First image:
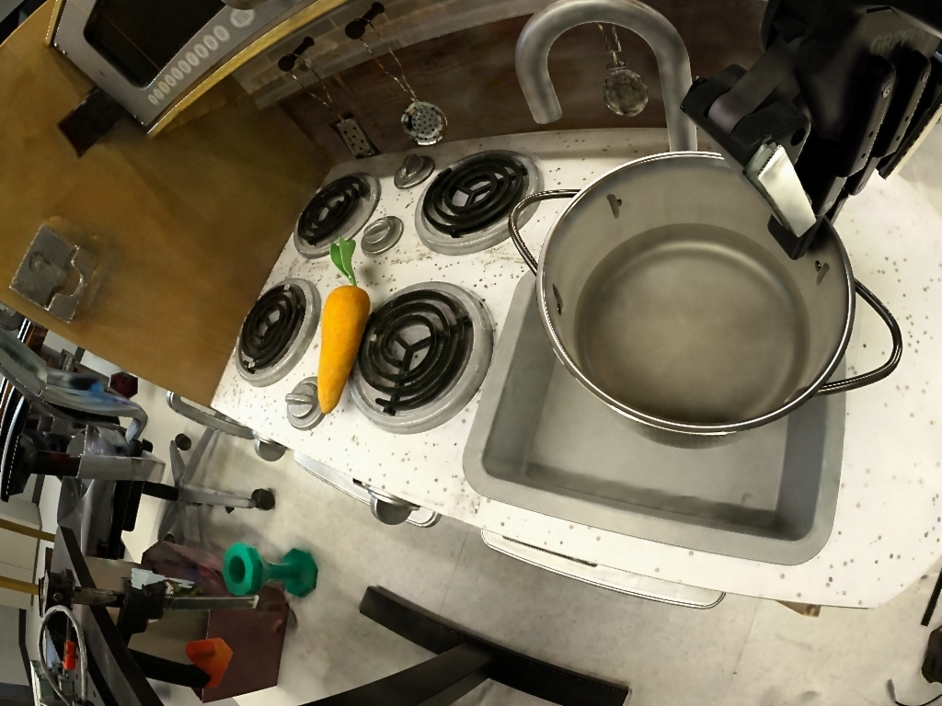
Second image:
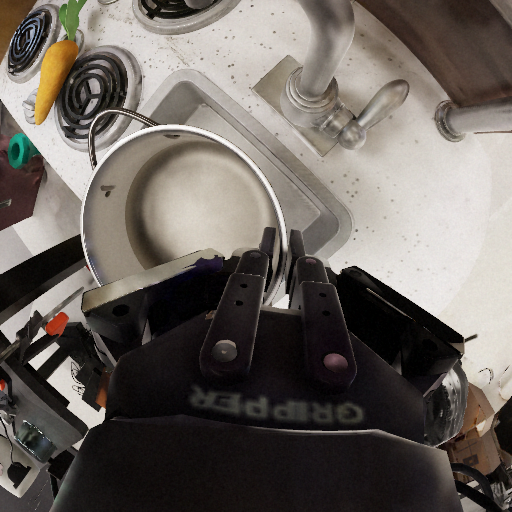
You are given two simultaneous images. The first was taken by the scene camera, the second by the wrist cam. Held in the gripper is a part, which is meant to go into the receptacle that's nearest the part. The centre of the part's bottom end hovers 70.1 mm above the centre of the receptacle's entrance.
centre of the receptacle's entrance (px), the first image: [666, 392]
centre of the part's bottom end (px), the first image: [691, 334]
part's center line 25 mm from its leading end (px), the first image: [693, 309]
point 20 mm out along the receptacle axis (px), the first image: [667, 381]
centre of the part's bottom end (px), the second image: [201, 220]
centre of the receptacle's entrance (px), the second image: [210, 203]
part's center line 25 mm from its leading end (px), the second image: [189, 228]
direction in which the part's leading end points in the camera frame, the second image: [0.12, -0.34, 0.93]
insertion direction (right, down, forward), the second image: [0.12, -0.35, 0.93]
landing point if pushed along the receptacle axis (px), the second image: [223, 204]
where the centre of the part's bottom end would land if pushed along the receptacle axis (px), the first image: [684, 382]
